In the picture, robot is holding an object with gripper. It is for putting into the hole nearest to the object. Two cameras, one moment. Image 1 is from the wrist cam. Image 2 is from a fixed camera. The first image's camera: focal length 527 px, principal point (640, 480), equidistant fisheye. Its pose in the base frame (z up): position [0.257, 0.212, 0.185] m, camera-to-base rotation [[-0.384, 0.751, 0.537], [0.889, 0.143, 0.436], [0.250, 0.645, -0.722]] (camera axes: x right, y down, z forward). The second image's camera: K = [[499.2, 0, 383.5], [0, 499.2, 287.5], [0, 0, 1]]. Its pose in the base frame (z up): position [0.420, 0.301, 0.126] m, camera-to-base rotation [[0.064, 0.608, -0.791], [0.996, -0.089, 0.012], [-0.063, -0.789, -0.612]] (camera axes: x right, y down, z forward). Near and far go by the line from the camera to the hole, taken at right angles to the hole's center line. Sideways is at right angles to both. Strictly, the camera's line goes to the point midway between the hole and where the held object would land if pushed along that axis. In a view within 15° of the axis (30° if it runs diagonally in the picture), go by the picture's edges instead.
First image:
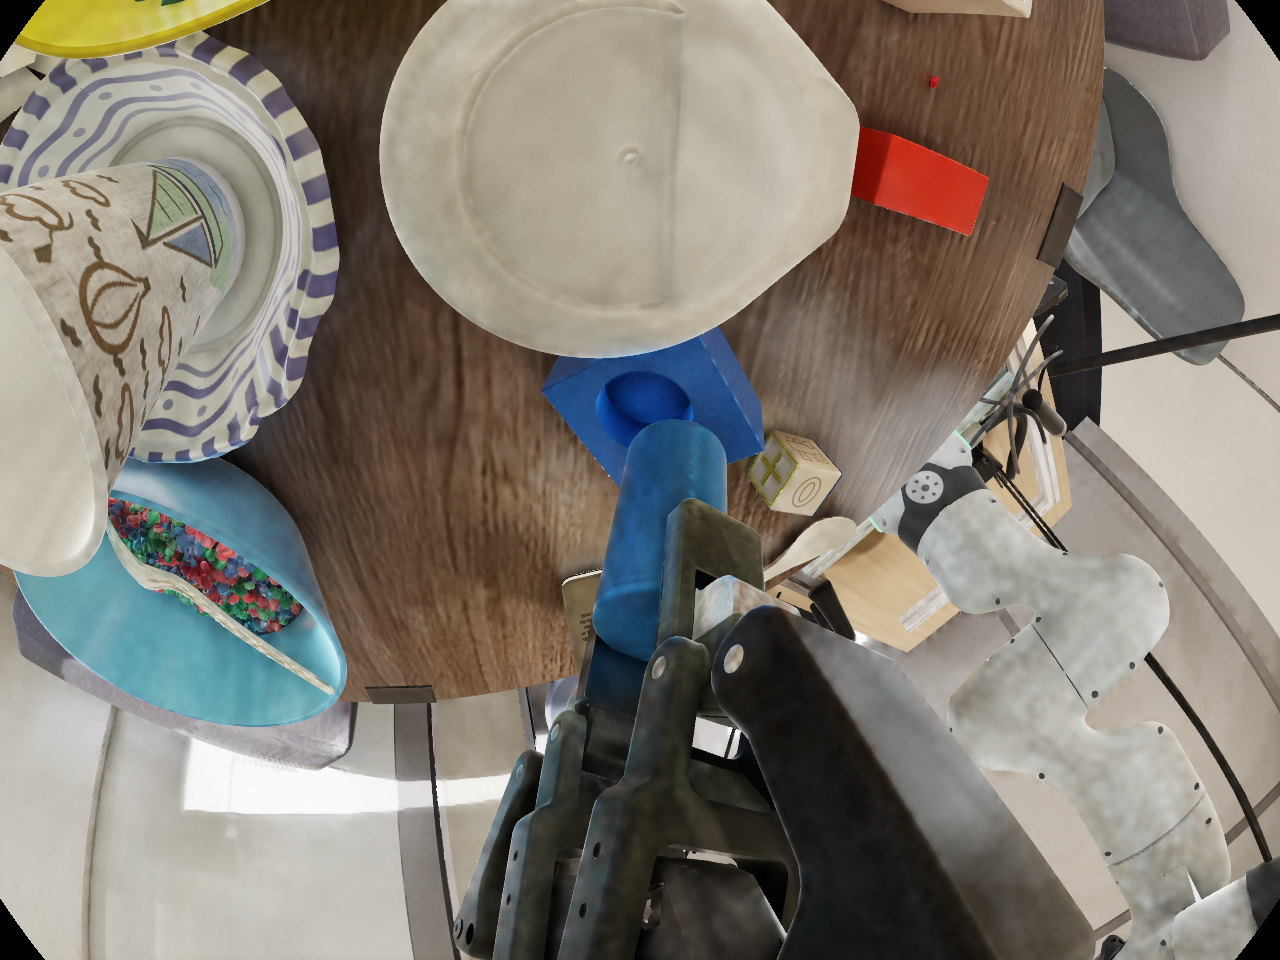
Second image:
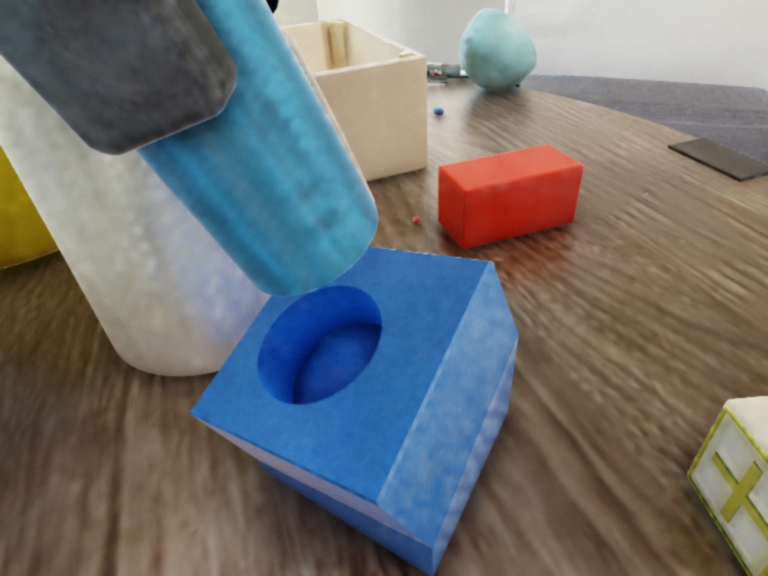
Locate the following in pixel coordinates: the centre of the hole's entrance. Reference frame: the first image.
(643, 413)

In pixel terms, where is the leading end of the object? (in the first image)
(676, 459)

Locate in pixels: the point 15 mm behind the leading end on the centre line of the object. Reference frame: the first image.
(673, 492)

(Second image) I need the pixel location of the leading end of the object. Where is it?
(314, 242)

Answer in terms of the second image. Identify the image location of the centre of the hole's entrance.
(317, 340)

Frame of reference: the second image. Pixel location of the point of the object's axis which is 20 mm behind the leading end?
(259, 164)

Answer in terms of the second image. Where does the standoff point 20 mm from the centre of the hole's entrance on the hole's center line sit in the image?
(272, 288)

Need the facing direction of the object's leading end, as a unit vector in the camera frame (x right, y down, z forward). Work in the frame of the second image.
[0.39, 0.63, 0.67]

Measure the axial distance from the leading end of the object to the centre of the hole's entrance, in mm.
23.0

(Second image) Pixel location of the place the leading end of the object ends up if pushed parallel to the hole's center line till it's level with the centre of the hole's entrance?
(360, 307)

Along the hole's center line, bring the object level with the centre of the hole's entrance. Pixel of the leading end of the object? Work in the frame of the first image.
(681, 415)

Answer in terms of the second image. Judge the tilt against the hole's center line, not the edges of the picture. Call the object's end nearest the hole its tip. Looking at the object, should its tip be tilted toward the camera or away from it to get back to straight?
away

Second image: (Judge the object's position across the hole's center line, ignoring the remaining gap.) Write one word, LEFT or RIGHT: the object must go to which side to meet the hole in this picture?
LEFT

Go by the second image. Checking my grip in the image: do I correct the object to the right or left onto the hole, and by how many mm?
Left, 12.6 mm
